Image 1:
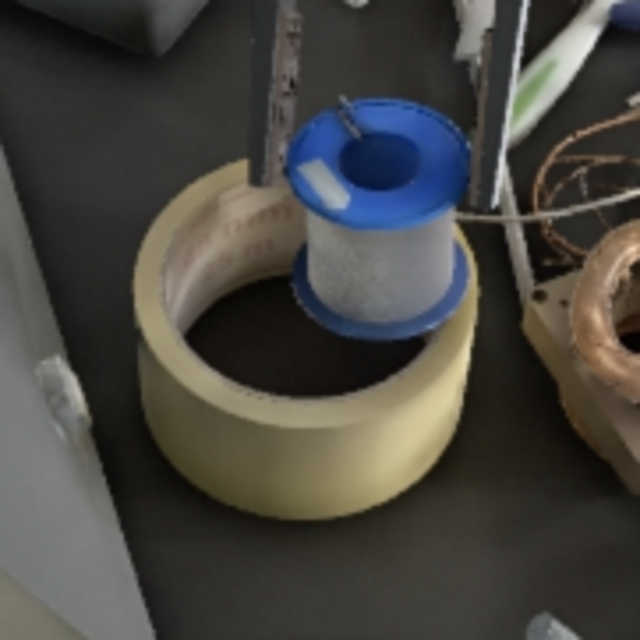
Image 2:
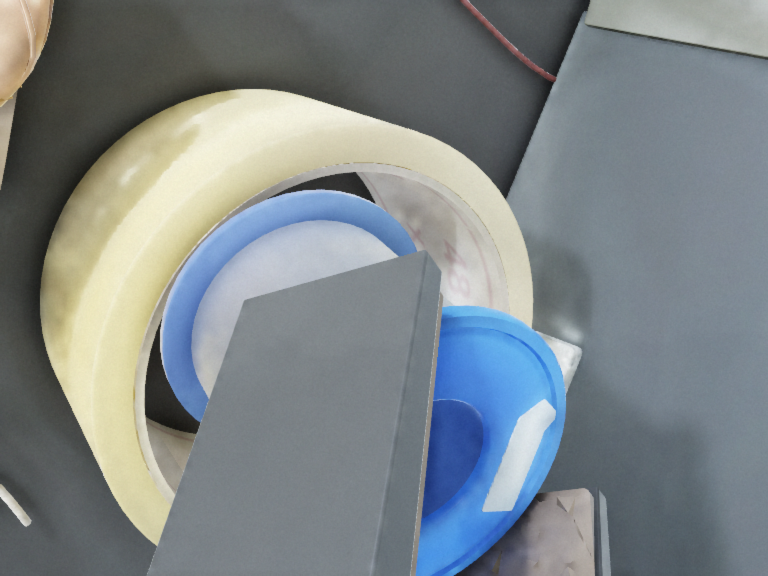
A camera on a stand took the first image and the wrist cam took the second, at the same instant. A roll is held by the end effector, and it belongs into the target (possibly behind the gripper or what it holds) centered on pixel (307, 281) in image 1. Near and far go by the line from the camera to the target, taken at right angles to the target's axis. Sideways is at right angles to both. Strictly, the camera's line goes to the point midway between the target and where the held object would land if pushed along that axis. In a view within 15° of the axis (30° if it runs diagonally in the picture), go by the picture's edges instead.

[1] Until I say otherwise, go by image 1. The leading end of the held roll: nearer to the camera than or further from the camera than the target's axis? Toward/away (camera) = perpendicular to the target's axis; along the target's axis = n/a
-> nearer
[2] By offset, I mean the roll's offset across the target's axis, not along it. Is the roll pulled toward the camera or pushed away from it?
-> pulled
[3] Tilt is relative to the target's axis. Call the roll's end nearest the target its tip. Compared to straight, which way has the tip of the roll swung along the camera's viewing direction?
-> Toward the camera
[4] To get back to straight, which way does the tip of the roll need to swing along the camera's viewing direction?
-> Away from the camera
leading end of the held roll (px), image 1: (380, 275)
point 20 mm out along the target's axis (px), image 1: (310, 237)
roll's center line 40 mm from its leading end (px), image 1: (379, 171)
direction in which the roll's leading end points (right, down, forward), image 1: [-0.03, 0.73, 0.68]
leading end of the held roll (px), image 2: (298, 319)
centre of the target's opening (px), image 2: (343, 368)
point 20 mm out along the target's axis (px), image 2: (394, 412)
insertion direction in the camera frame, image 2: [-0.50, -0.32, 0.81]
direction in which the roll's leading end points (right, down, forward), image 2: [-0.46, -0.44, 0.77]
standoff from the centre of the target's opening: 7.5 mm
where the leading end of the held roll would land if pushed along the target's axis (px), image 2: (281, 305)
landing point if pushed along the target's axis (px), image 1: (379, 291)
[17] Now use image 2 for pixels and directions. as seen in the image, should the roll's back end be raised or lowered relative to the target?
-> it should be raised.
